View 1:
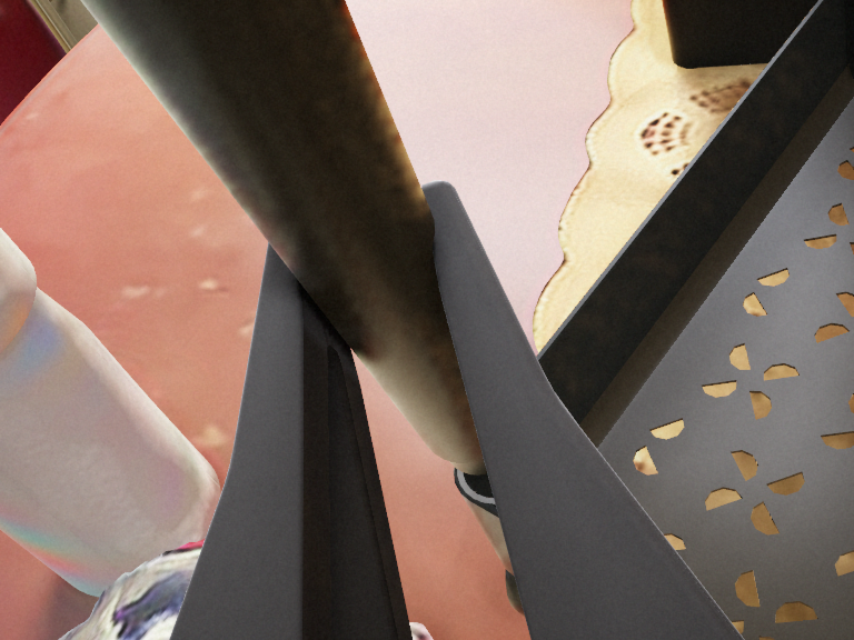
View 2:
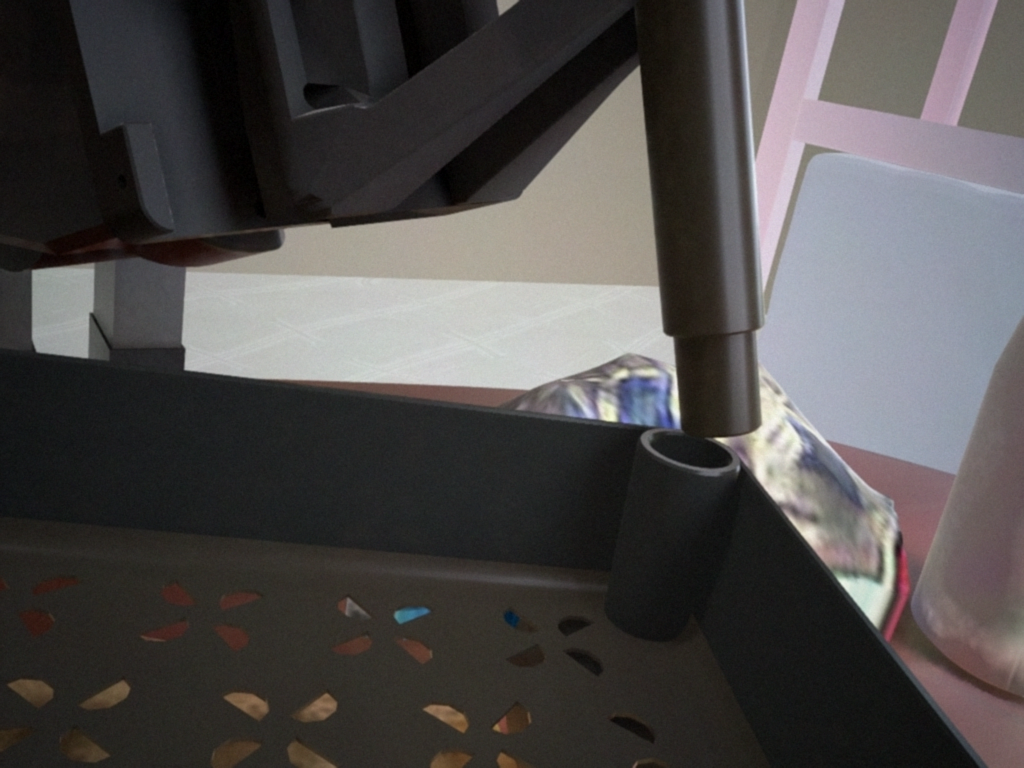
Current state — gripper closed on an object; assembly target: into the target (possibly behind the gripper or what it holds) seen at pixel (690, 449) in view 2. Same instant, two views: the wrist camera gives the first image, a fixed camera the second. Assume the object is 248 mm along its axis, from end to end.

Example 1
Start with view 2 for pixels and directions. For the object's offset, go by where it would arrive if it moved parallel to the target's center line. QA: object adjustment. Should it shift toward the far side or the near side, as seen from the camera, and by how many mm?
Near side, 1.3 mm
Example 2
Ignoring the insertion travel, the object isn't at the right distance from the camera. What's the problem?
It's too far from the camera.
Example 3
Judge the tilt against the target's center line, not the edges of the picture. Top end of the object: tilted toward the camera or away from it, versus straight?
Away
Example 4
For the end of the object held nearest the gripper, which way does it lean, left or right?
left
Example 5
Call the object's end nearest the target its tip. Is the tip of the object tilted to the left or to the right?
The tip is tilted to the right.
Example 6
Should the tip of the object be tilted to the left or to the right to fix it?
The tip should be tilted to the left.
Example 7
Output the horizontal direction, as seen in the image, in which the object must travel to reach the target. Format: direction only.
left
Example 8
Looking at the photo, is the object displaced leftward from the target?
No
